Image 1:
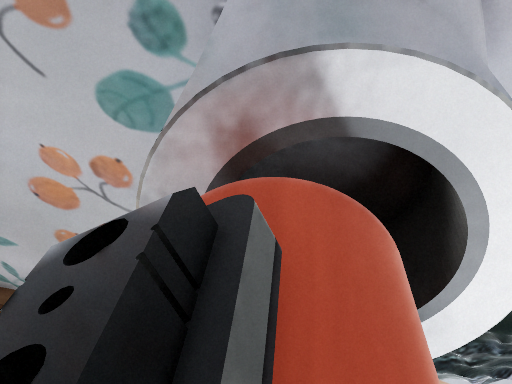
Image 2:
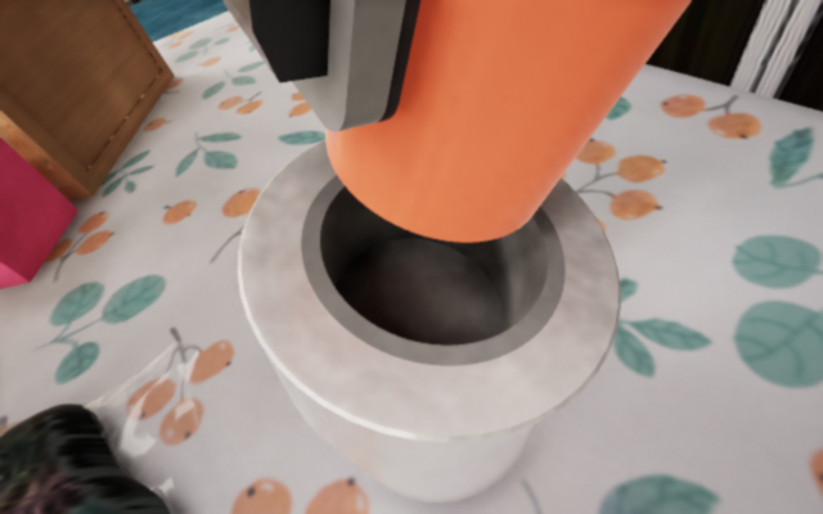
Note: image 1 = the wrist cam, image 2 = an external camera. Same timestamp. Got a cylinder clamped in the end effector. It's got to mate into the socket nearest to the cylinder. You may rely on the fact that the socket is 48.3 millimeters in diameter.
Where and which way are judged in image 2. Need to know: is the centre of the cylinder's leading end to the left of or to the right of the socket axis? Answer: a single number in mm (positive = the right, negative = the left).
-3.5
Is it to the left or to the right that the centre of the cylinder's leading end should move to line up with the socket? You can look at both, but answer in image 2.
right
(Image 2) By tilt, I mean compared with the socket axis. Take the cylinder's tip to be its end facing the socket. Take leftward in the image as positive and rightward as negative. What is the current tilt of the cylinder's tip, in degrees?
7°
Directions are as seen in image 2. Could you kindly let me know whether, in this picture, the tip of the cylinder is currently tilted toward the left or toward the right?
The tip is tilted toward the left.
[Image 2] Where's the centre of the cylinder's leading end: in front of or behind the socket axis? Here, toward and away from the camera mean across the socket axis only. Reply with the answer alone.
behind
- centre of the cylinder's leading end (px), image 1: (273, 287)
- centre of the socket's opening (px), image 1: (336, 246)
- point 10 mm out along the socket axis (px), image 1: (338, 283)
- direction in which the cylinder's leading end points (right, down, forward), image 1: [0.08, -0.45, 0.89]
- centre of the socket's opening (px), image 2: (435, 237)
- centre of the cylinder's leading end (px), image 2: (436, 157)
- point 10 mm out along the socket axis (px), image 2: (443, 205)
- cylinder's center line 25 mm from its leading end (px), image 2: (481, 31)
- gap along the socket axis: 12.0 mm
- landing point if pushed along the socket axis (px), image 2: (428, 197)
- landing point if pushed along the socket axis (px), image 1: (277, 243)
